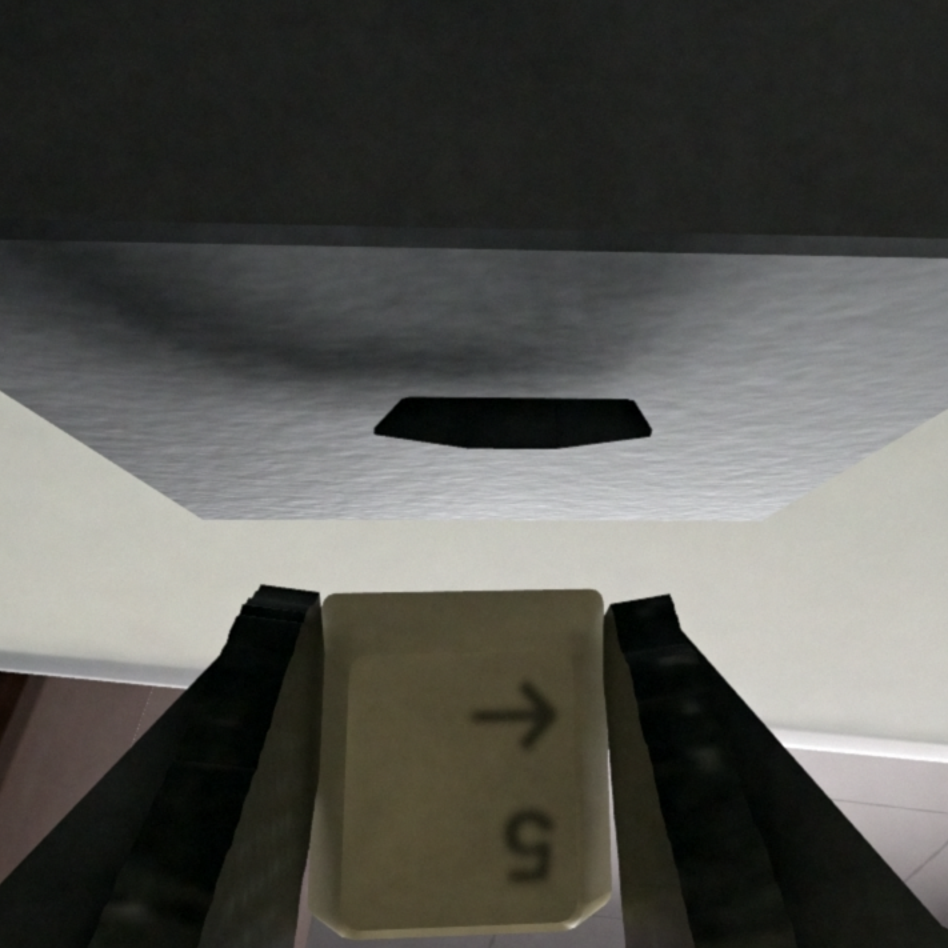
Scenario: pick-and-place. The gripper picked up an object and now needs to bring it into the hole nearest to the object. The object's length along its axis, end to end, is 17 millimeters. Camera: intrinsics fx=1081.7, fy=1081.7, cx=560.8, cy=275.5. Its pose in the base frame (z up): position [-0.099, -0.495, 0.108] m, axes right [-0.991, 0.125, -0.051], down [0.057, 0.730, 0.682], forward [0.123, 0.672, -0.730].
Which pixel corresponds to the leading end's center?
(463,589)

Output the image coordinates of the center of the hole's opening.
(515,425)

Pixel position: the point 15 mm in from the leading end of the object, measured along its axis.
(460,874)

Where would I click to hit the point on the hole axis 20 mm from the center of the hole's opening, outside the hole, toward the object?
(513,768)

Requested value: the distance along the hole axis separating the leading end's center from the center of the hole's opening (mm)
10.2 mm

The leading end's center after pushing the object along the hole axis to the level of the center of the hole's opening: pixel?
(467,419)

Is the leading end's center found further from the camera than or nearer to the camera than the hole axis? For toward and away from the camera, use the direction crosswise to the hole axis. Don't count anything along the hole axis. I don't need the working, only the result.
nearer

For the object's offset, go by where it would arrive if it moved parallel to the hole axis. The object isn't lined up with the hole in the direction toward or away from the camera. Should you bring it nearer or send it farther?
Farther

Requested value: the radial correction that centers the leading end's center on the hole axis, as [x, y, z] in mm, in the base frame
[-2.6, 2.0, -1.0]

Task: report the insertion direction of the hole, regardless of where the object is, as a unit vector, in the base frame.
[0.00, -0.44, -0.90]

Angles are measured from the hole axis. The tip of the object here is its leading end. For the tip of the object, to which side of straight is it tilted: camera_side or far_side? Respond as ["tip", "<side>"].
["tip", "camera_side"]

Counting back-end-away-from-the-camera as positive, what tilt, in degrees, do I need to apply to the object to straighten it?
-2.6 degrees

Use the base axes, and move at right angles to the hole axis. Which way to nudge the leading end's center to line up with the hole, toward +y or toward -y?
+y

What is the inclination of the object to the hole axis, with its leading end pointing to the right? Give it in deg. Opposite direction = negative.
-0.6

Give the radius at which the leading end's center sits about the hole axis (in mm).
3.4 mm
